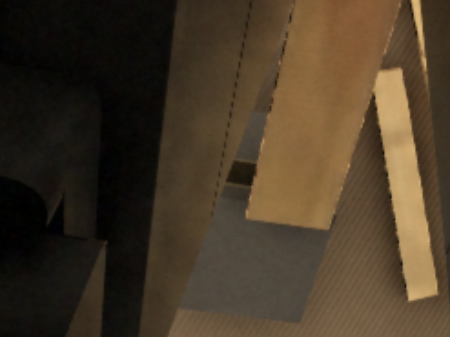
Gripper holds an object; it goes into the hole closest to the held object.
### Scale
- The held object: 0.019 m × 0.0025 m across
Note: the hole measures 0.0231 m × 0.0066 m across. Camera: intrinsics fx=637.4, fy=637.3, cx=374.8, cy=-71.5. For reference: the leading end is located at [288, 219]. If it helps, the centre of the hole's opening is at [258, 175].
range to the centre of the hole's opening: 17.0 cm
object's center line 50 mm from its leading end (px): [333, 51]
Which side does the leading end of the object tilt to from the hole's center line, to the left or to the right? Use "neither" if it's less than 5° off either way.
neither
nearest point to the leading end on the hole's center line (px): [260, 167]
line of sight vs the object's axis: 37°
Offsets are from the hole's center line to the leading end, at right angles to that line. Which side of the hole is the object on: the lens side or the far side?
the lens side
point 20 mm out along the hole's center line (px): [271, 117]
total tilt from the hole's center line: 1°
